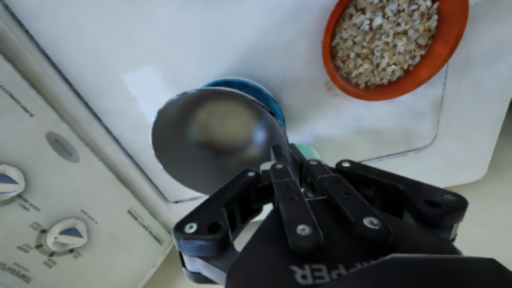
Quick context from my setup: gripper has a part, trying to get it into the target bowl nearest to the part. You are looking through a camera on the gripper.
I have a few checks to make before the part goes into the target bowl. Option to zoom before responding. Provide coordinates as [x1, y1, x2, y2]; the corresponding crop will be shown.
[110, 20, 300, 210]
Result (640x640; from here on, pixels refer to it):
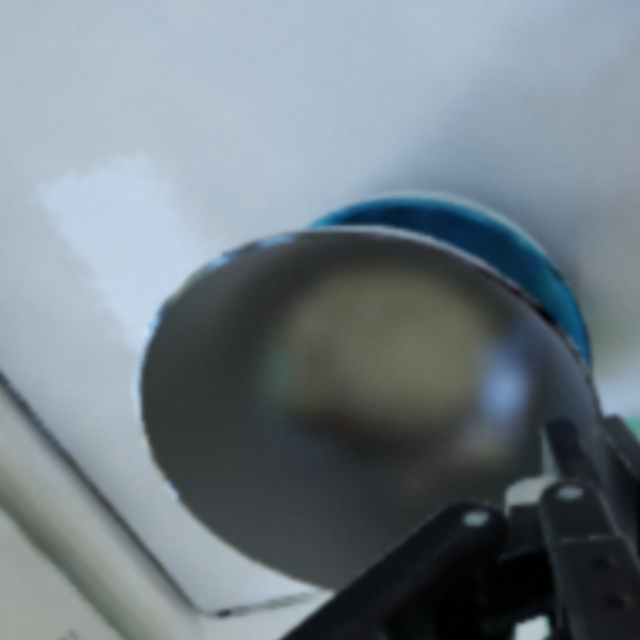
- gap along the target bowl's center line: 4.2 mm
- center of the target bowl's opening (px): (421, 368)
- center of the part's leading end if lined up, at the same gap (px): (419, 374)
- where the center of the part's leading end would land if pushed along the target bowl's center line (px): (396, 353)
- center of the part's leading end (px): (394, 359)

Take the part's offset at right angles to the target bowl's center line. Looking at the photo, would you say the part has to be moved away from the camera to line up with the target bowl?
Yes

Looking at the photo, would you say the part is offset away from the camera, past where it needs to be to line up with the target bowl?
No

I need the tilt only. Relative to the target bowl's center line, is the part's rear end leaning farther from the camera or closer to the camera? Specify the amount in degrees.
0°

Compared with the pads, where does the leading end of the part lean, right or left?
right
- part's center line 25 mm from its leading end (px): (382, 401)
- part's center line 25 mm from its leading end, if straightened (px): (380, 400)
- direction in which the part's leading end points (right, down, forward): [0.02, -0.55, 0.83]
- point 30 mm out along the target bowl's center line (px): (407, 418)
